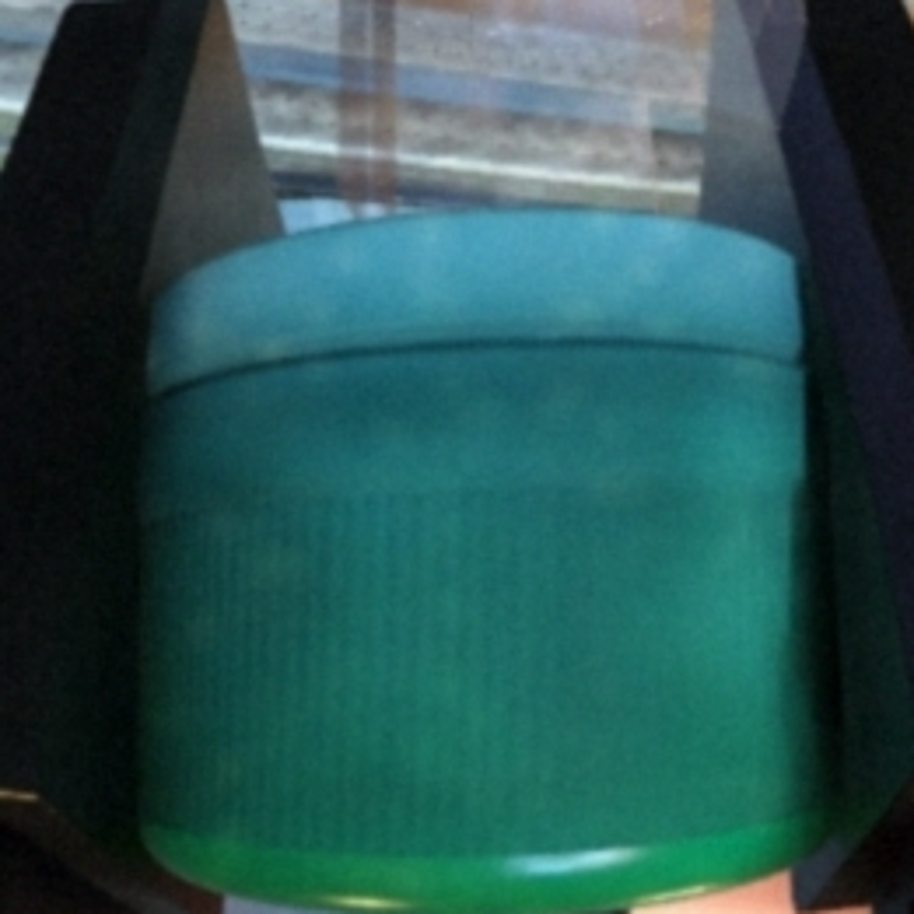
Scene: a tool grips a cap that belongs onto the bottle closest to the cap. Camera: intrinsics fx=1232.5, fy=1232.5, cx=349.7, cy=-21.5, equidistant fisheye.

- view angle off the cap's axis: 73°
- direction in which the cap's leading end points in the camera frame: [0.01, -0.83, 0.55]

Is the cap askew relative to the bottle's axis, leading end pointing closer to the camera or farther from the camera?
farther

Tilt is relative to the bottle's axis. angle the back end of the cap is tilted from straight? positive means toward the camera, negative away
+3°
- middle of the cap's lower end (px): (483, 330)
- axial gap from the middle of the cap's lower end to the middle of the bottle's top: 5.5 mm

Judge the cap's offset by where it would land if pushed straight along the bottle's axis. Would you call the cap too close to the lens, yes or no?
Yes
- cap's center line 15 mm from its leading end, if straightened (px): (490, 719)
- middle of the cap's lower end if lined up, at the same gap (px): (592, 334)
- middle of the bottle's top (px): (583, 205)
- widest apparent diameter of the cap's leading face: 669 px
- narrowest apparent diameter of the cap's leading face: 204 px
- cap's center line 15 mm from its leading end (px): (491, 720)
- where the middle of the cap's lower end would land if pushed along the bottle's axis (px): (479, 197)
